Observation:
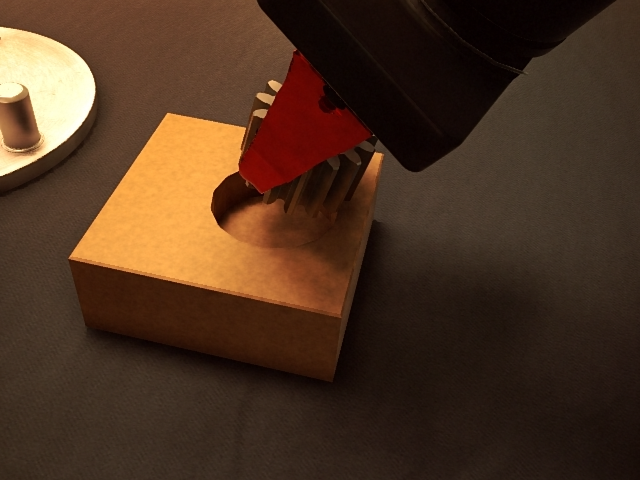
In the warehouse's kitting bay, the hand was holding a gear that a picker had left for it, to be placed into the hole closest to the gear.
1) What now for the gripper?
Tilt the gear's upper end 12° left and 8° away from the camera, pivoting on its bottom. Move the gear 7 mm left and 9 mm towards the camera. Then guide it straight in.
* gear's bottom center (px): [297, 170]
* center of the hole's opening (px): [275, 203]
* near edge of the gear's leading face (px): [294, 216]
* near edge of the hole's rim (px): [272, 248]
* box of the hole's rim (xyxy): [211, 164, 338, 248]
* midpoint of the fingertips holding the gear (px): [299, 150]
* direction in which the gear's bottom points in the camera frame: [-0.28, 0.58, 0.76]
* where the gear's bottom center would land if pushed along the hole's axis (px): [296, 187]
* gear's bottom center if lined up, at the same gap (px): [275, 185]
